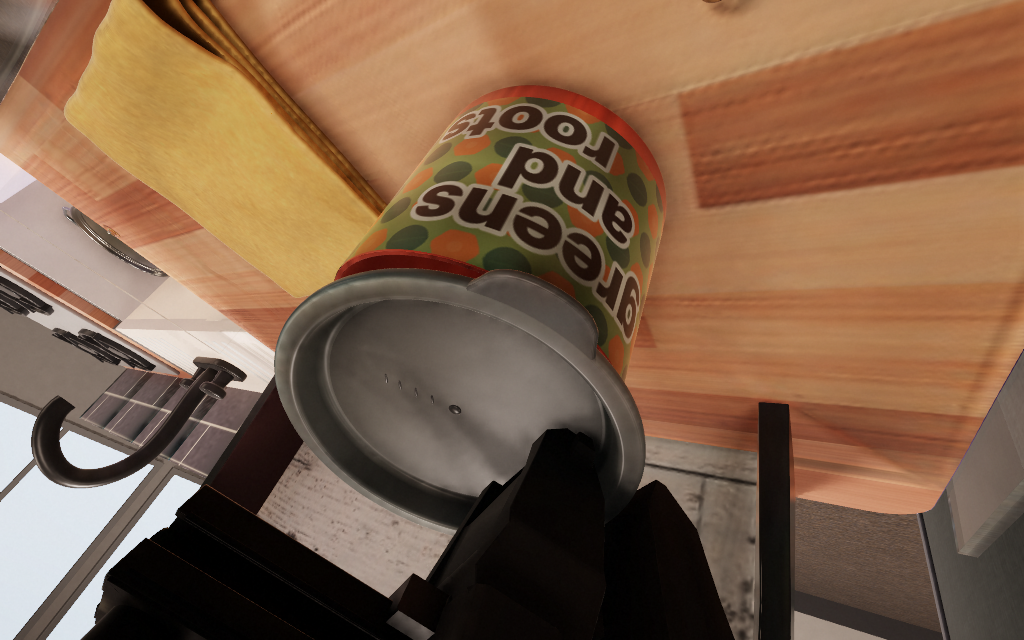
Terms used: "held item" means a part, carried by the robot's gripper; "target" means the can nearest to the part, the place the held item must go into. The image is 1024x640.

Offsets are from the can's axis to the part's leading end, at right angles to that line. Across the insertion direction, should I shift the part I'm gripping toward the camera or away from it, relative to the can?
I should shift it away from the camera.
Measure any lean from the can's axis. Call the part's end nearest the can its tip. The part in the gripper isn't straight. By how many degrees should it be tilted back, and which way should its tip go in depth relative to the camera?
21°, tip toward the camera
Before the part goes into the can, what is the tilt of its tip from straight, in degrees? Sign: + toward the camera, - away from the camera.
-21°
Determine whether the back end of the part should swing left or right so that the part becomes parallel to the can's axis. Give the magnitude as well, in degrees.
Left, 1°
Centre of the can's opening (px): (470, 359)
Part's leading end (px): (460, 412)
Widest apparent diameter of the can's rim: 299 px
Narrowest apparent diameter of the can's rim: 128 px
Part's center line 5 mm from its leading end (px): (451, 433)
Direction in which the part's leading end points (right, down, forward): [0.23, -0.57, 0.79]
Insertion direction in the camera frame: [0.35, -0.78, 0.52]
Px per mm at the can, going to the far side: 1.9
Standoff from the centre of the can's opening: 13.0 mm
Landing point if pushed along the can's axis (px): (486, 355)
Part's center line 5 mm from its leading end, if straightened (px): (449, 437)
